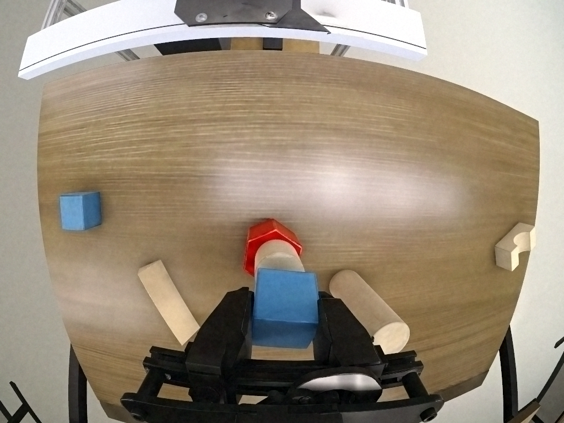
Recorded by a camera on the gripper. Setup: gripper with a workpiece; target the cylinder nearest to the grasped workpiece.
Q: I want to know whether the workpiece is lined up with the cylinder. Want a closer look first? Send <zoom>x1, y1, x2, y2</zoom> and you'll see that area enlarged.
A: <zoom>210, 220, 350, 360</zoom>
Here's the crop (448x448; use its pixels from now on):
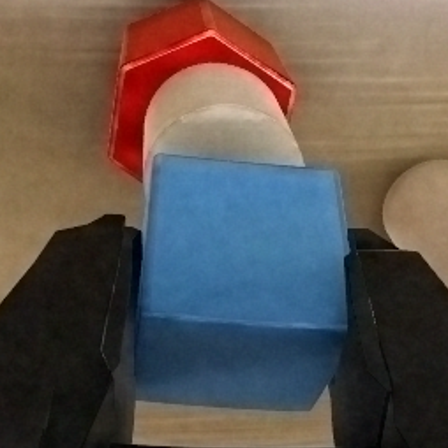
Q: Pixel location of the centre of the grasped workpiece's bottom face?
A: [234, 214]
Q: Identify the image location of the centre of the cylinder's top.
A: [224, 182]
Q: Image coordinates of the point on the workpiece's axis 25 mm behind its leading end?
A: [233, 349]
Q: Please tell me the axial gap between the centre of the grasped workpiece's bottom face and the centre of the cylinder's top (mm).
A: 14.3 mm
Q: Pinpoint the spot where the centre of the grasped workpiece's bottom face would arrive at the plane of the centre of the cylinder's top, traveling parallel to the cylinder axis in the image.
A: [227, 179]
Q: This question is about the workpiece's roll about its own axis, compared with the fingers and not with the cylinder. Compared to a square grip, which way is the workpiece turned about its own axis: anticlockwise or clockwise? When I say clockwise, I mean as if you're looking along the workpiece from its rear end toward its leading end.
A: clockwise
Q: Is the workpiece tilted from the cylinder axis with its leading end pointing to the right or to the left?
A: right
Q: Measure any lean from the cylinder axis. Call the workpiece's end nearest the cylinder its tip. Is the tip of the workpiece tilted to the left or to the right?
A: The tip is tilted to the right.
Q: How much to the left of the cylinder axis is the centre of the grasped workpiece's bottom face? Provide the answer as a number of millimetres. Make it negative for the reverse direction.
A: -0.6
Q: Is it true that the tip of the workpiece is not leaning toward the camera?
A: No
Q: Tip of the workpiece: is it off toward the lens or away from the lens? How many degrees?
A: Toward the lens, 26°
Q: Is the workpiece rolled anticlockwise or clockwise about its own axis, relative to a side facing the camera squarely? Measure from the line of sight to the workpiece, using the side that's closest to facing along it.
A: clockwise
